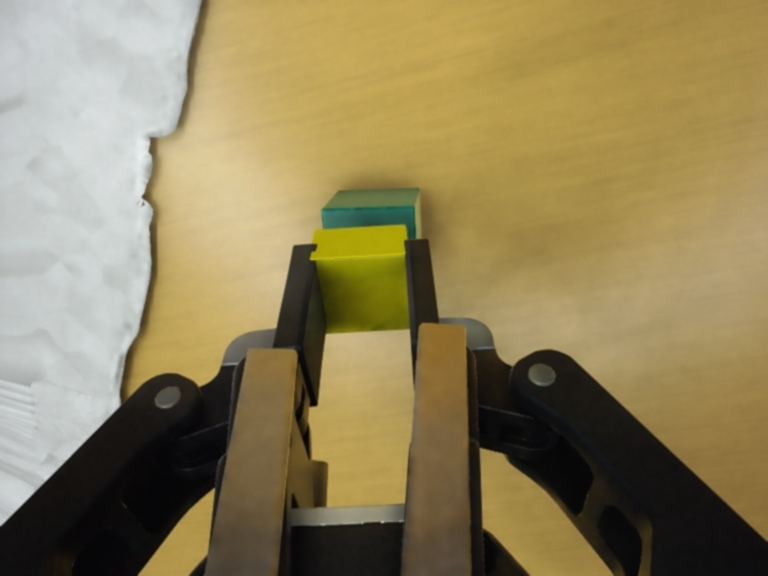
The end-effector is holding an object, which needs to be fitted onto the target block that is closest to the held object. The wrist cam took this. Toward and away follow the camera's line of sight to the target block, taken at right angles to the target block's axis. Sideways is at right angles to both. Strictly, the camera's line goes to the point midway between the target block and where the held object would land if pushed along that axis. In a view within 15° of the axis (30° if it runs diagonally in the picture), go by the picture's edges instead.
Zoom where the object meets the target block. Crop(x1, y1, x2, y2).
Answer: crop(270, 220, 450, 400)
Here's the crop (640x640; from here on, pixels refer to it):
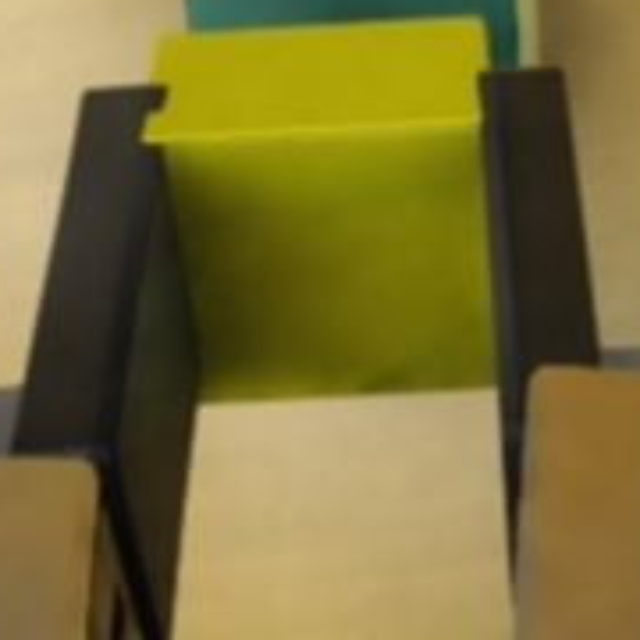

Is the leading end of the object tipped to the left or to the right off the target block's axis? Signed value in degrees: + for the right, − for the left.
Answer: -13.0

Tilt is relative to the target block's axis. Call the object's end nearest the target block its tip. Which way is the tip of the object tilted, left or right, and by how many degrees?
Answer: Left, 13.0 degrees

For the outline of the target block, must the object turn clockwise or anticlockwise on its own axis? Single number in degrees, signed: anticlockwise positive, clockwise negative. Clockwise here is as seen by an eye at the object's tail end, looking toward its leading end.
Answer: 1.0

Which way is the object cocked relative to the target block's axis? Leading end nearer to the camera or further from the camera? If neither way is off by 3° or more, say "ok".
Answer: nearer

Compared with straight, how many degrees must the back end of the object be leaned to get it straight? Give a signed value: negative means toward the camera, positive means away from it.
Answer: -11.1°

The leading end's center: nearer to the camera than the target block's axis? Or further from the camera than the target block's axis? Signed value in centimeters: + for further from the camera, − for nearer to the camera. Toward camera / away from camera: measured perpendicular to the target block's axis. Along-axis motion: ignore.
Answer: -0.03

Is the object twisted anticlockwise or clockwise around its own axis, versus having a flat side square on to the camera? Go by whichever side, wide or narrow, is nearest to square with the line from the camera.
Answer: anticlockwise

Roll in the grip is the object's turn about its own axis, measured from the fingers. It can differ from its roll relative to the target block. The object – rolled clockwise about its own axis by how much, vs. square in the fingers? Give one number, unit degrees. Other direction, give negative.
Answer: 1.3

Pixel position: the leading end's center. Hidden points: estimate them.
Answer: (332, 159)

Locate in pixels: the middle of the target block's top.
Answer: (356, 108)

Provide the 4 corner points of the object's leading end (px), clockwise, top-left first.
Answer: (154, 31), (483, 12), (493, 274), (195, 291)

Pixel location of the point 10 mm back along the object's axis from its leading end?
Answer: (331, 233)

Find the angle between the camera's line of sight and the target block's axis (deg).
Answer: 20.2°

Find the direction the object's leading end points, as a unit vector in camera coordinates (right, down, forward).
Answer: [-0.02, -0.61, 0.79]

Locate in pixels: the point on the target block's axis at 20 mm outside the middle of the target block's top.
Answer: (320, 188)

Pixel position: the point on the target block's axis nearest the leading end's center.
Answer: (331, 163)

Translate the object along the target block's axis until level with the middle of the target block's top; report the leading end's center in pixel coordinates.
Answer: (356, 104)

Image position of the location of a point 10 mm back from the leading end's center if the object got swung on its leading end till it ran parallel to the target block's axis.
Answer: (312, 203)
